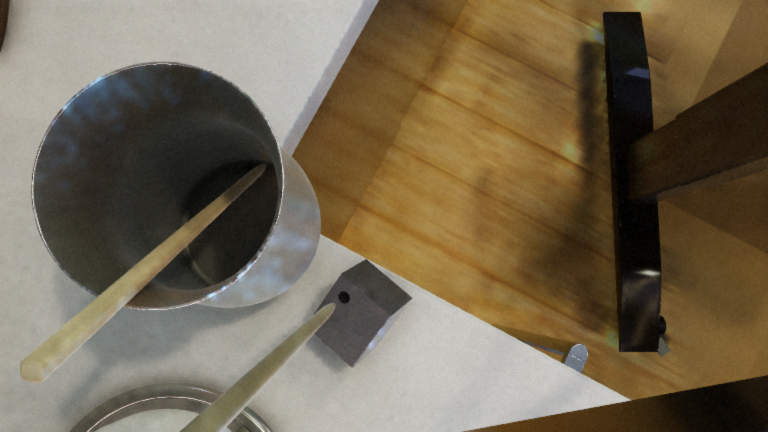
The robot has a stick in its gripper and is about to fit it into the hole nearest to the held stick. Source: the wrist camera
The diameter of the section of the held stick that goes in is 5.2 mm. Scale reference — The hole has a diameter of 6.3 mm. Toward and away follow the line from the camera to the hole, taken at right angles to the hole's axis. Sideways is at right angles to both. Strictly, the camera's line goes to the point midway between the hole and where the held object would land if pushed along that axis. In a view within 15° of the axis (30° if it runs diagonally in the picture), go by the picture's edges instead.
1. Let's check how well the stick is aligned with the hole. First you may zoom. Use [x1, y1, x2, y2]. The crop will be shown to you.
[280, 260, 380, 360]
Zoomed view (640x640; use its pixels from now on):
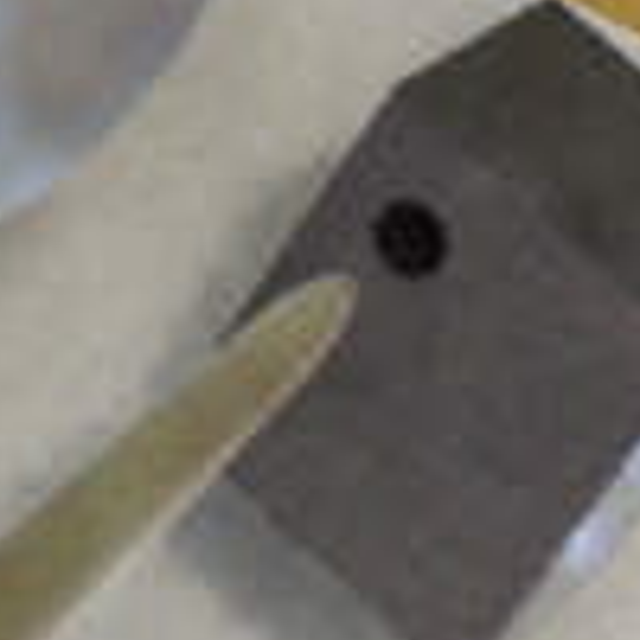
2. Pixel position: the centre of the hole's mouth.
[410, 239]
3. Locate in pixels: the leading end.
[339, 289]
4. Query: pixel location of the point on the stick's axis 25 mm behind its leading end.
[277, 349]
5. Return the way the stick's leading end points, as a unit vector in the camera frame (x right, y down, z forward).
[0.09, -0.03, 1.00]
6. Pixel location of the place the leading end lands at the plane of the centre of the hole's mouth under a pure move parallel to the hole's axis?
[415, 240]
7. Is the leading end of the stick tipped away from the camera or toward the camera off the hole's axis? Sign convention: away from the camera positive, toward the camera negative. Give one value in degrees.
20
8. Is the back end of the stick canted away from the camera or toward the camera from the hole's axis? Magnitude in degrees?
20° toward
